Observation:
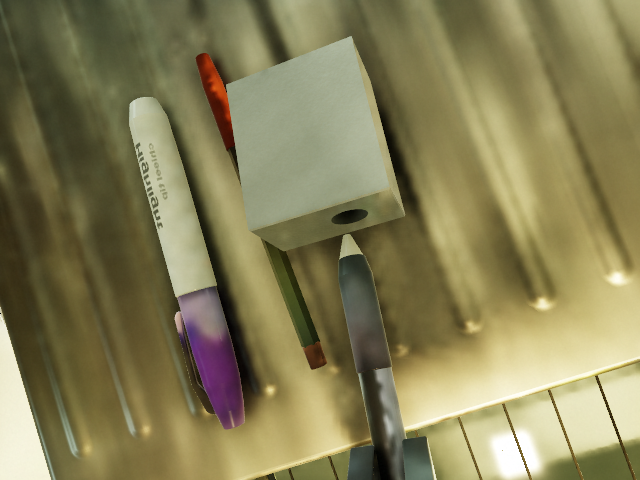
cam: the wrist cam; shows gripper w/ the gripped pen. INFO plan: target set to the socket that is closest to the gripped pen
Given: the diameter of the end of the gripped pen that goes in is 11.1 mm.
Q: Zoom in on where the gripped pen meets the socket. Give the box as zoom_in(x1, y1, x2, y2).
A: zoom_in(250, 170, 430, 350)
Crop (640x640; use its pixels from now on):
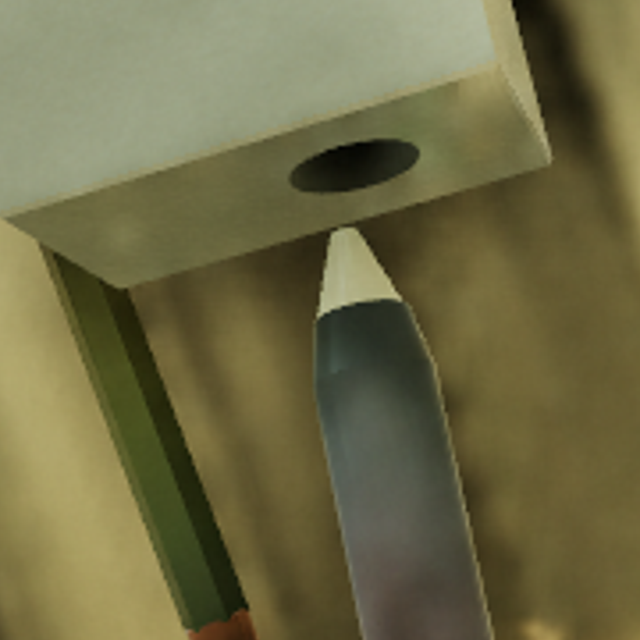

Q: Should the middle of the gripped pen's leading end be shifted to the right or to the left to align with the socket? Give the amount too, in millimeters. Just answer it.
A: Right, 2.2 mm

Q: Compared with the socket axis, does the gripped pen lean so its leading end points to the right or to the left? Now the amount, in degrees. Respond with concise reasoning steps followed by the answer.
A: Leading end at [343, 231]
30 mm back along its center line: [410, 551]
If it were straight, that would be at [413, 550]
The difference has a component of 3.2 px to the left
At about 11.48 px/mm, that's 3.2 / 11.48 = 0.3 mm
Its back end leans asin(0.3 / 30) = 1° that way, so its leading end points to the right
So: Right, 1 degree

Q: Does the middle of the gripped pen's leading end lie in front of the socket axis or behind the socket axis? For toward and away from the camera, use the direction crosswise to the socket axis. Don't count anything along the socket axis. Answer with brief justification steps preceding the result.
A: Leading end at [343, 231], socket at [354, 167]
Gap along the axis ≈ 3.9 mm
Pushed straight in, it lands at [335, 192]
Its miss has a component of 20.2 px away from the viewer
Scale that way ≈ 3.73 px/mm
Offset = 20.2 / 3.73 = 5.4 mm
So: Behind
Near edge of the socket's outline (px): [349, 143]
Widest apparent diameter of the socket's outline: 135 px
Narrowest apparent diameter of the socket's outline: 47 px
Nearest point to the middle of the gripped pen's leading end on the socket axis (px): [363, 207]
